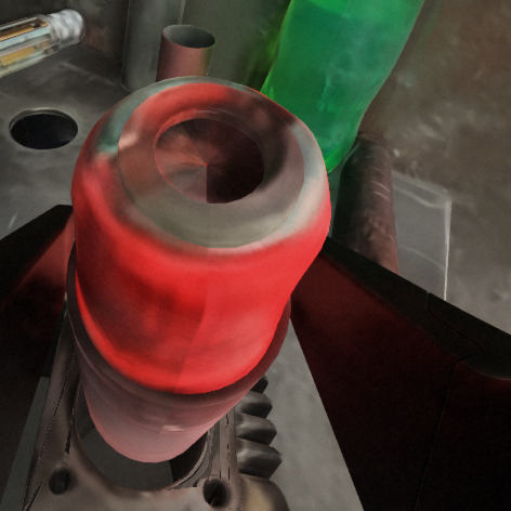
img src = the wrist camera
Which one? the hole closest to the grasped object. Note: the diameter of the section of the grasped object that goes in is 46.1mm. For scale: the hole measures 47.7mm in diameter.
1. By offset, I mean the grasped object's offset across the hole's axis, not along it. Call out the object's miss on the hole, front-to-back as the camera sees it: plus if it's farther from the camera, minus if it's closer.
+4.9 mm
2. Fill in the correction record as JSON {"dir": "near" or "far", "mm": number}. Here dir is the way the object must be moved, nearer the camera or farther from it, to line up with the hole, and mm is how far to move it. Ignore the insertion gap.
{"dir": "near", "mm": 4.9}
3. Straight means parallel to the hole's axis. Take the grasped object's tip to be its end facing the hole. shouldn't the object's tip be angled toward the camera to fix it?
yes
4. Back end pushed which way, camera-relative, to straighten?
Away from the camera.
